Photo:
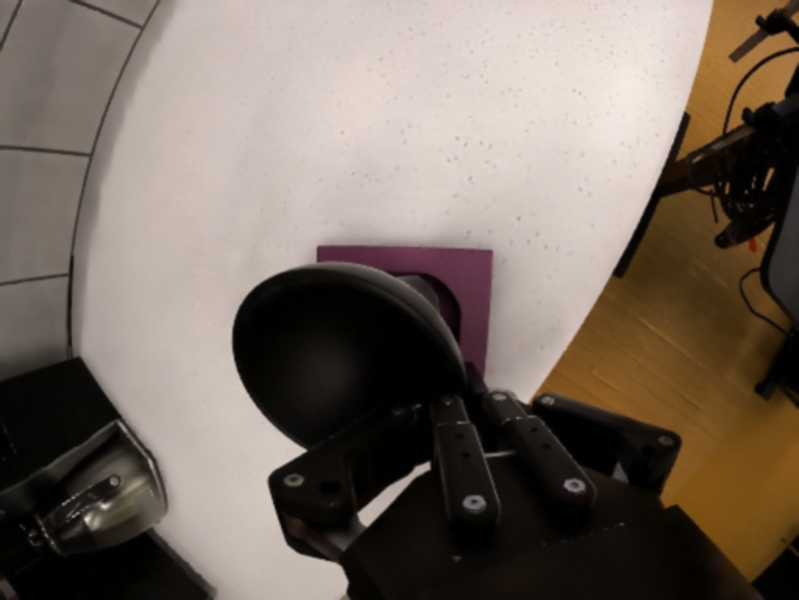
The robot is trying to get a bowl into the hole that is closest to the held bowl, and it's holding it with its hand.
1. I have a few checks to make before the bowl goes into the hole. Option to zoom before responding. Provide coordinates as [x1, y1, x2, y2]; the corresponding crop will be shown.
[240, 120, 560, 440]
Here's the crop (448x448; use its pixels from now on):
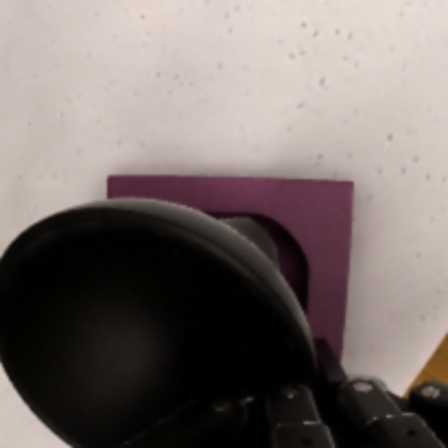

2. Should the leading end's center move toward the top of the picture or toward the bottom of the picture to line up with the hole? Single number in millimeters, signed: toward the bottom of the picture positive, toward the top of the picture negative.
8.9

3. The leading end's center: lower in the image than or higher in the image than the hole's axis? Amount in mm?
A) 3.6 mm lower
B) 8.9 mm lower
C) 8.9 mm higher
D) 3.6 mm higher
C

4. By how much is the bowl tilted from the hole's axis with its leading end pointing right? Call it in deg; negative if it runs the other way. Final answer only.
-1

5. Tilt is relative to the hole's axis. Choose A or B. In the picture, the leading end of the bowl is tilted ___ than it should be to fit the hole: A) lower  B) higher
B

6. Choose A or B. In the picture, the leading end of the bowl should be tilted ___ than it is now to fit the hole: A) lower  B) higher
A
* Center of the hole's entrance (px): x=216, y=302
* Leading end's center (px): x=190, y=288
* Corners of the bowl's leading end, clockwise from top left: x=107, y=201, x=279, y=220, x=267, y=366, x=121, y=340
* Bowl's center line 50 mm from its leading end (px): x=147, y=357
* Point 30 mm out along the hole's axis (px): x=194, y=320
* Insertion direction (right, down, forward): [0.28, -0.14, 0.95]

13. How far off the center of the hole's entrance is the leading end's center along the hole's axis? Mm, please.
Can't tell exactly at this size: about 0 to 17 mm. A closer look would help.
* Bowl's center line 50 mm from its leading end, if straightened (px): x=140, y=319
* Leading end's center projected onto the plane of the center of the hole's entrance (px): x=198, y=282
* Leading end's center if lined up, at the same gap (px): x=208, y=309
